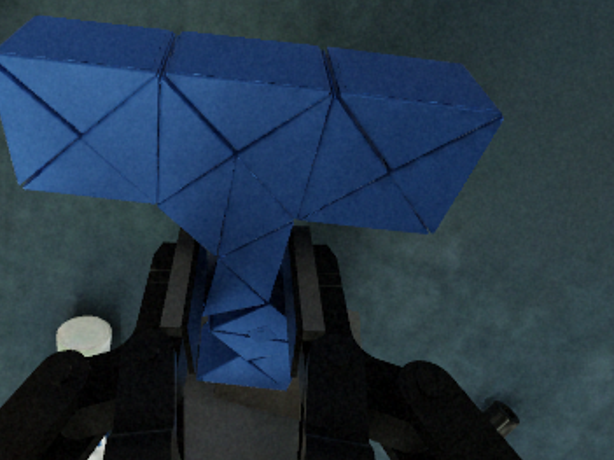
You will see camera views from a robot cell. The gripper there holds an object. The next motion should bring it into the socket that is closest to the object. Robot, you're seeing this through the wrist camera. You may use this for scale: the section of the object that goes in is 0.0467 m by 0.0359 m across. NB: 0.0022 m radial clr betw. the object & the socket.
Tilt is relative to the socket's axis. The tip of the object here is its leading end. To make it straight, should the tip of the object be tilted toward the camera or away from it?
The tip should be tilted 6° toward the camera.
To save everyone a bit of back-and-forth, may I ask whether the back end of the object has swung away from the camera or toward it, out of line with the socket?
Toward
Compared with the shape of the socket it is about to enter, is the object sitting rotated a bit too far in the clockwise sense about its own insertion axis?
No
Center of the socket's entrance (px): (272, 354)
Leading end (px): (246, 331)
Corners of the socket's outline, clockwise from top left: (235, 298), (320, 318), (318, 425), (212, 397)
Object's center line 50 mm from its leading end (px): (264, 246)
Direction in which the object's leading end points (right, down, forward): [-0.09, 0.75, 0.66]
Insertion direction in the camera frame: [-0.13, 0.80, 0.58]
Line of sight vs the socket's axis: 37°
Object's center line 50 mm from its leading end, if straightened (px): (270, 237)
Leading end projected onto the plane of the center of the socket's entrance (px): (241, 350)
